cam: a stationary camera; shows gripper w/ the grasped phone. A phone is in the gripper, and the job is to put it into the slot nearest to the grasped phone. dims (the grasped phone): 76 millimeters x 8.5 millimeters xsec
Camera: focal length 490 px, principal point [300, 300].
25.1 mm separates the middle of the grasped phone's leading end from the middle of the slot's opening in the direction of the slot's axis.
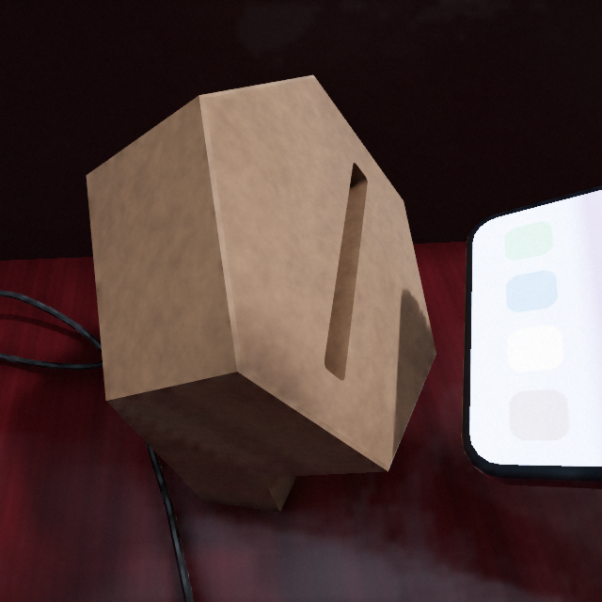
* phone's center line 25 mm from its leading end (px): [571, 322]
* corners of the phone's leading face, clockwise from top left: [464, 230], [474, 247], [471, 466], [458, 455]
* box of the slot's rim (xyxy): [323, 160, 367, 383]

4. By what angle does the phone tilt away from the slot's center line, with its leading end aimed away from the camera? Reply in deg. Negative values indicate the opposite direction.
1
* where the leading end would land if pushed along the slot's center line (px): [385, 352]

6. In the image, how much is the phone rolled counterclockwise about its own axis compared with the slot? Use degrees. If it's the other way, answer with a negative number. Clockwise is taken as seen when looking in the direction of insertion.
2

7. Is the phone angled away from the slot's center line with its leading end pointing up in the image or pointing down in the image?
up
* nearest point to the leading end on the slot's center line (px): [430, 229]
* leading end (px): [467, 335]

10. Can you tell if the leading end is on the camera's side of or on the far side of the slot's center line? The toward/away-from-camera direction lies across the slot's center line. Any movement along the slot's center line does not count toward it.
far side

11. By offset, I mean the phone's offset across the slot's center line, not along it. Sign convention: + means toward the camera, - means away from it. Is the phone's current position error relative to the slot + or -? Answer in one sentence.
The error is -.
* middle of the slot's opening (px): [349, 257]
